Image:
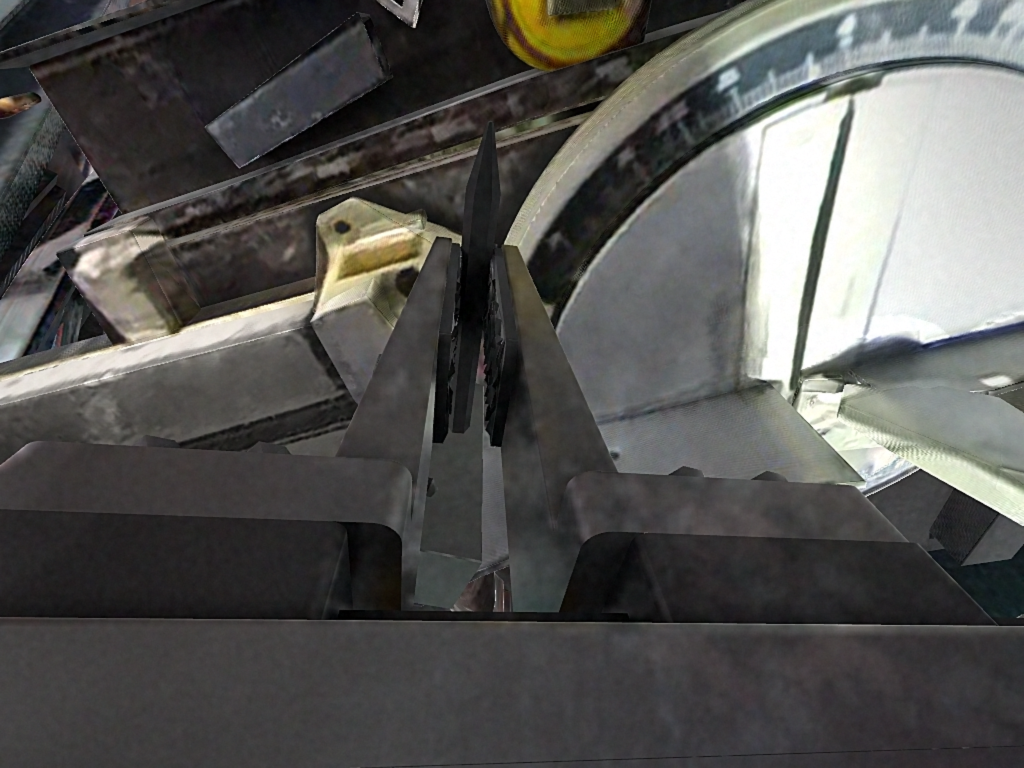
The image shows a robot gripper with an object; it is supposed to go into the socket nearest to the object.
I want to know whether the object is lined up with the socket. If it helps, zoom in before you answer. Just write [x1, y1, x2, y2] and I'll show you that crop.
[370, 340, 560, 530]
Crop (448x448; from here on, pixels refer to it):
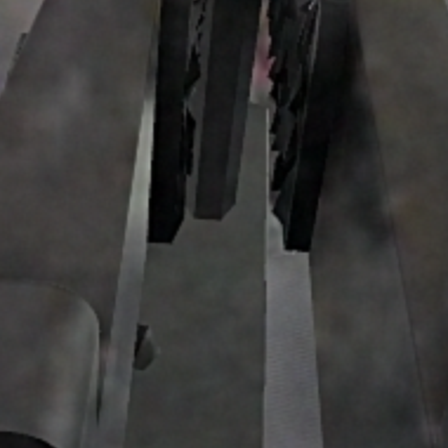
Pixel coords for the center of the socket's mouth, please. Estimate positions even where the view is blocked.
[131, 344]
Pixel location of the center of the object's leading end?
[208, 203]
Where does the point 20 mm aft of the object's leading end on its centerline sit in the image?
[218, 107]
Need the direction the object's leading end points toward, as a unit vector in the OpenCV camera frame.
[-0.15, 0.70, 0.69]
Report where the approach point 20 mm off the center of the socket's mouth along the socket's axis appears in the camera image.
[169, 261]
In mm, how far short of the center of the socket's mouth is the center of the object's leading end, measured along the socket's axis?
31.4 mm
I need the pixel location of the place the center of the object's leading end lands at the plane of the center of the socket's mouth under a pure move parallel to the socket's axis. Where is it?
[145, 337]
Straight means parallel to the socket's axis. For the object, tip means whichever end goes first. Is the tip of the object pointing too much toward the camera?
No
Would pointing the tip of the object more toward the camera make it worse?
No
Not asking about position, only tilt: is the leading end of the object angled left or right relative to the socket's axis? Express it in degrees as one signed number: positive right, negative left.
+12
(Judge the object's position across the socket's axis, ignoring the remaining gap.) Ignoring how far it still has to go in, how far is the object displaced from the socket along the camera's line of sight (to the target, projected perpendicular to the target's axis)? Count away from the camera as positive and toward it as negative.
+2.6 mm
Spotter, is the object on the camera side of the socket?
No
